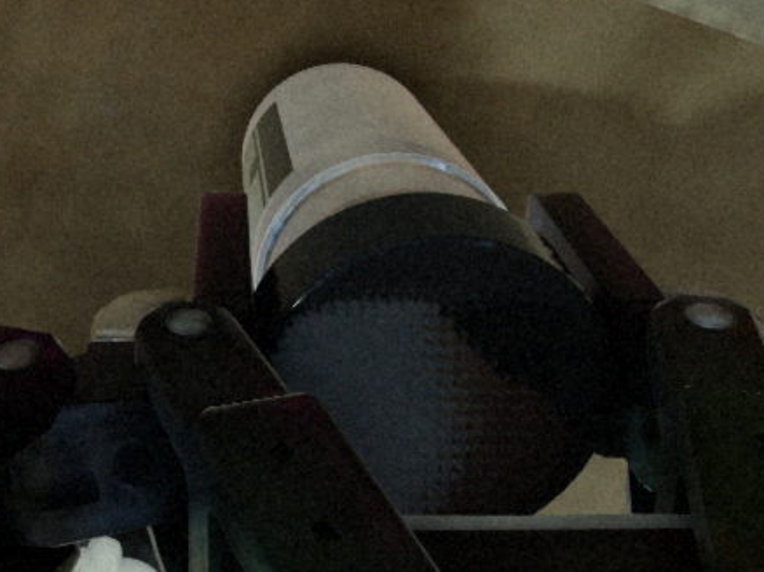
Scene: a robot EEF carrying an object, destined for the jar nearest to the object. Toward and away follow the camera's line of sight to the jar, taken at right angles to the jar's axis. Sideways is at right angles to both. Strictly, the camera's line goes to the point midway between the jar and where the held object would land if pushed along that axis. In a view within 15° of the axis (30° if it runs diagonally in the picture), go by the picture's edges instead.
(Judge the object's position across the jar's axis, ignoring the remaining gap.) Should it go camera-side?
No.

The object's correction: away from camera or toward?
Away from the camera.

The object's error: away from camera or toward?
Toward the camera.

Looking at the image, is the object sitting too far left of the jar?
Yes

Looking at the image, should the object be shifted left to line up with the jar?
No

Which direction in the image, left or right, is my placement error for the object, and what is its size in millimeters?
Left, 0.7 mm

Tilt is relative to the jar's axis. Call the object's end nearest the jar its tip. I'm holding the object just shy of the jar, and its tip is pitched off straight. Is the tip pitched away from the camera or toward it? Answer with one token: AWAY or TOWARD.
TOWARD

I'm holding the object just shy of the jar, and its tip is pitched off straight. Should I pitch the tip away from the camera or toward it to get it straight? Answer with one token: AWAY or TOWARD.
AWAY
